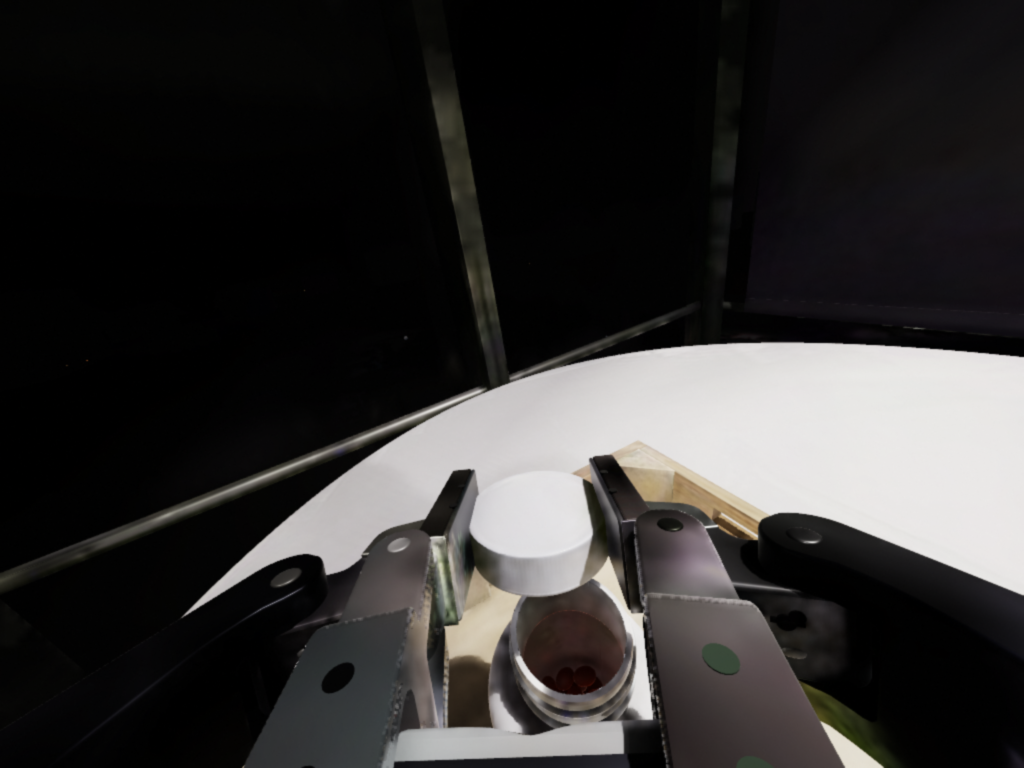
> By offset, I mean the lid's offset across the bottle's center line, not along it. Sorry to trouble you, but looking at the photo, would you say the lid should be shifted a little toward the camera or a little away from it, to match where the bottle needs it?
toward
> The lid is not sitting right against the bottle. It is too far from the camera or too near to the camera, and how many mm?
Too far from the camera, by 11.6 mm.
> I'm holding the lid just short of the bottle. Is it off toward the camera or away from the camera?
It's off away from the camera.
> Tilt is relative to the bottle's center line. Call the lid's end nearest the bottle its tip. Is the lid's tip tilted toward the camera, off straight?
Yes.
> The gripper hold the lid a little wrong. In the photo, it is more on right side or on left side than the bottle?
Left side
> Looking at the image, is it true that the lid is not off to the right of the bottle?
Yes
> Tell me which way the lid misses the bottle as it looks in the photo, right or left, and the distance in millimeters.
Left, 5.1 millimeters
